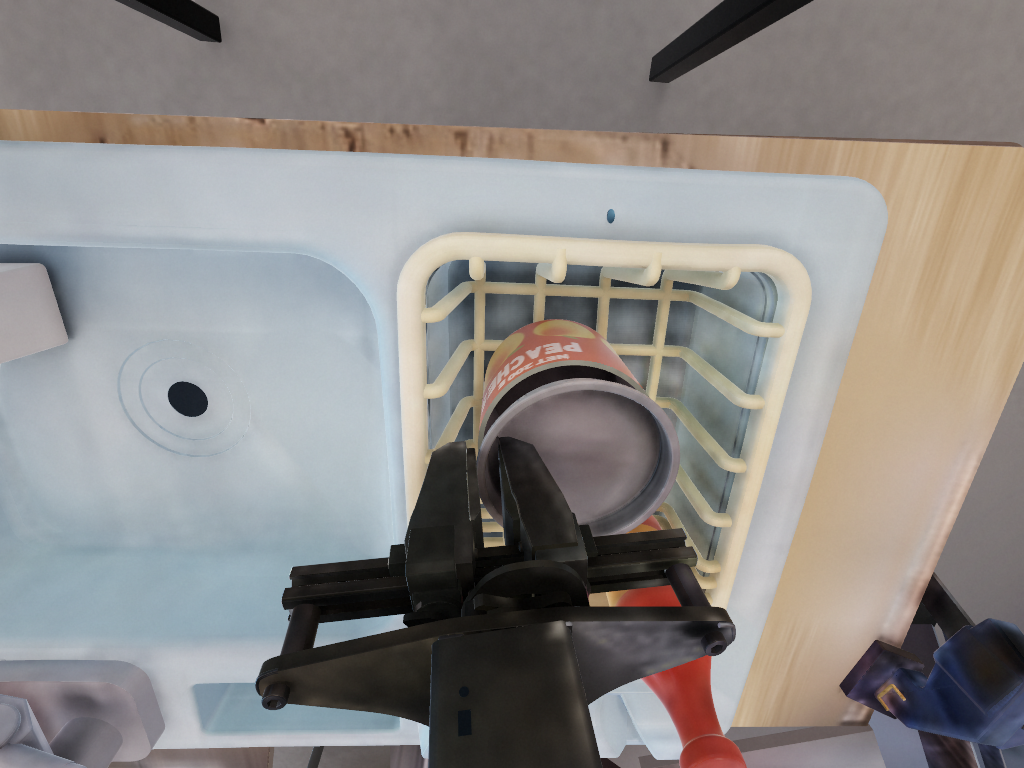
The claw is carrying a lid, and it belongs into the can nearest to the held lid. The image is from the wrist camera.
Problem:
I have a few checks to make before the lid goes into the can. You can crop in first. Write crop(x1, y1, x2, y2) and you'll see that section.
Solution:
crop(420, 290, 720, 590)
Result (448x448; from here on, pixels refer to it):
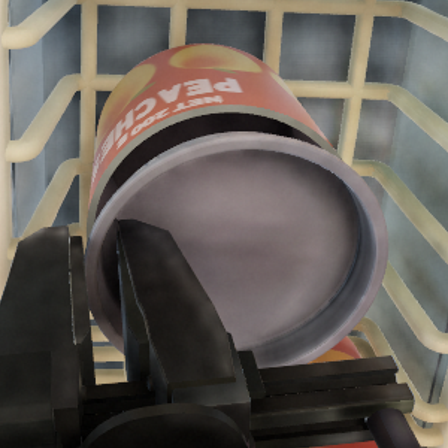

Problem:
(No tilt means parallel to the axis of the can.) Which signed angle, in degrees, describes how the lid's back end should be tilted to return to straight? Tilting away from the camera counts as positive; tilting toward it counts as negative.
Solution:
-6°

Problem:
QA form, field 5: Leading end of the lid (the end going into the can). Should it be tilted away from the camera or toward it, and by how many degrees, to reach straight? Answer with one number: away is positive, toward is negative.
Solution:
6°

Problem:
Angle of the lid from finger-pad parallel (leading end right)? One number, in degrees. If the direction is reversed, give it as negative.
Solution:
2
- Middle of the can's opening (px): (223, 233)
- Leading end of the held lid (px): (229, 249)
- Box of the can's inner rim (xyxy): [93, 111, 353, 341]
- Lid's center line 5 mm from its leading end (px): (234, 262)
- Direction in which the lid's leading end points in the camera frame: [-0.07, -0.47, 0.88]
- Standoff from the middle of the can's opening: 7 mm
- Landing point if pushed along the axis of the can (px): (225, 233)
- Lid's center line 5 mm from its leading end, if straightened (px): (233, 260)
